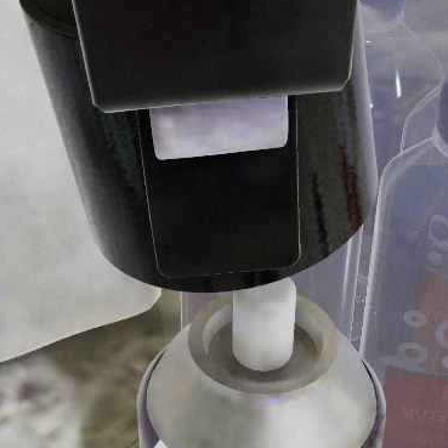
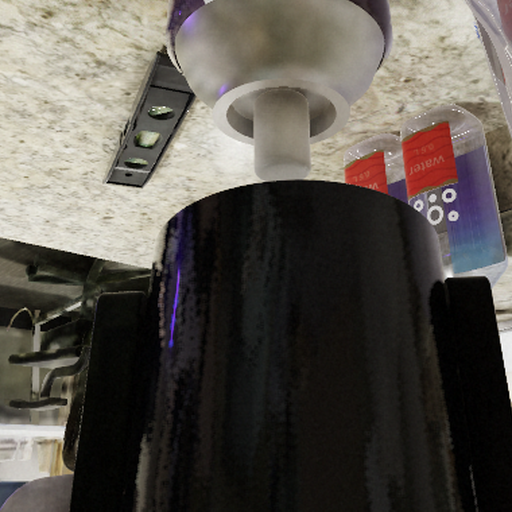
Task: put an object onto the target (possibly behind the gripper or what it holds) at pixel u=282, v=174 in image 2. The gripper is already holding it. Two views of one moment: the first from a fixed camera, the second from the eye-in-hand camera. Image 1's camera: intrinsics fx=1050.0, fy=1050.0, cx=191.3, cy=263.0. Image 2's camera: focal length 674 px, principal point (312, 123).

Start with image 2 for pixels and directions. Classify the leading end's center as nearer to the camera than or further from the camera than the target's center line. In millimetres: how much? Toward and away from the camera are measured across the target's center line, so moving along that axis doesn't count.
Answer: 6 mm nearer
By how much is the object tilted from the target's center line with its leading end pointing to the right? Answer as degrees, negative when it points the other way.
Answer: 1
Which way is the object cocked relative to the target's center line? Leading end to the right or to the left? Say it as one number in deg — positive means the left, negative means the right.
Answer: -1
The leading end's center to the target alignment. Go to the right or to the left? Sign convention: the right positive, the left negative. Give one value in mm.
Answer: -3
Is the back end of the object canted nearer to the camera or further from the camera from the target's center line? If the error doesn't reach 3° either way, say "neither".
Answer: nearer
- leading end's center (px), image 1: (231, 192)
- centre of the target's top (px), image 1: (264, 285)
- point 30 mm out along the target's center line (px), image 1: (269, 155)
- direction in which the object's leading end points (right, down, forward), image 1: [0.19, 0.74, 0.65]
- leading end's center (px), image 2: (297, 258)
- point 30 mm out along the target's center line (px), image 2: (285, 321)
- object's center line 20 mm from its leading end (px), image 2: (298, 367)
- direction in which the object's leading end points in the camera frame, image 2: [-0.02, -0.78, 0.63]
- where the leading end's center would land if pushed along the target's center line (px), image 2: (294, 160)
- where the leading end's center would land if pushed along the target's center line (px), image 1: (230, 277)
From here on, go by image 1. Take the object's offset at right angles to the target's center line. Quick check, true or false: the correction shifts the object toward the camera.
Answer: True
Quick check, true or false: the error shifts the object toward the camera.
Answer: False
